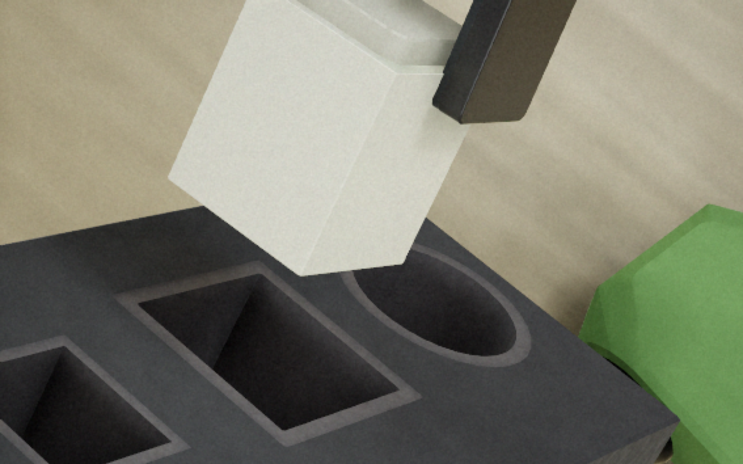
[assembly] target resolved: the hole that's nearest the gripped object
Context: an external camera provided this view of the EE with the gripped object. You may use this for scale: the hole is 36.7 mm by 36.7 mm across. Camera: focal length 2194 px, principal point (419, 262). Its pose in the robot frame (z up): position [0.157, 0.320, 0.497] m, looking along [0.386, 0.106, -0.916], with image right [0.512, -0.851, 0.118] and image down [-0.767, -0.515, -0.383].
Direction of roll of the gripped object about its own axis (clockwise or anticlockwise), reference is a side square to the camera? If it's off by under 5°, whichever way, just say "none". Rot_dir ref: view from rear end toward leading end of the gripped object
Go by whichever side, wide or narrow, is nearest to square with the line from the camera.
Clockwise

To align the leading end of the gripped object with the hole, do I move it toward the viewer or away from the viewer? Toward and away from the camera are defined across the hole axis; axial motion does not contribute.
Away

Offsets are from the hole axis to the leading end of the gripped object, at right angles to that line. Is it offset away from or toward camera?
Toward

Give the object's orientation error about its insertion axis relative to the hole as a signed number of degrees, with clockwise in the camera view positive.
2.0°

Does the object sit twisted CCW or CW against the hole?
It sits twisted 2.0° CW.

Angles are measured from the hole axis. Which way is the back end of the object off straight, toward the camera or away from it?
Away from the camera, by 5.6°.

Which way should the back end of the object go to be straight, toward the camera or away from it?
Toward the camera, by 5.6°.

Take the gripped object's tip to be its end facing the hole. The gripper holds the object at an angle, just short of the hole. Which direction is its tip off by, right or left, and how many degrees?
Right, 1.7 degrees

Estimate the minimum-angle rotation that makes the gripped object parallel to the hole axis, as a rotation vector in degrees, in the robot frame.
[2, -5, -2]

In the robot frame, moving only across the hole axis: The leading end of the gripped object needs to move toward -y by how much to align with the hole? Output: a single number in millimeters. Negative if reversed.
7

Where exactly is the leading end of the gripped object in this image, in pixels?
(286, 222)

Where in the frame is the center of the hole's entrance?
(271, 347)

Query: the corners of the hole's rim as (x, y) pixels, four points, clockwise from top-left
(136, 303), (260, 272), (400, 389), (283, 431)

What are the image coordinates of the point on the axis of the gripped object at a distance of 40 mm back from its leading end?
(382, 18)

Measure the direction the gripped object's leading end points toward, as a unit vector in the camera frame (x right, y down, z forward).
[-0.42, 0.85, 0.33]

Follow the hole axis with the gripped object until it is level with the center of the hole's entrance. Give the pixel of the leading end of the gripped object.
(230, 334)

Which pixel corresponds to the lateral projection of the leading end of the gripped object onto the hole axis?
(328, 236)
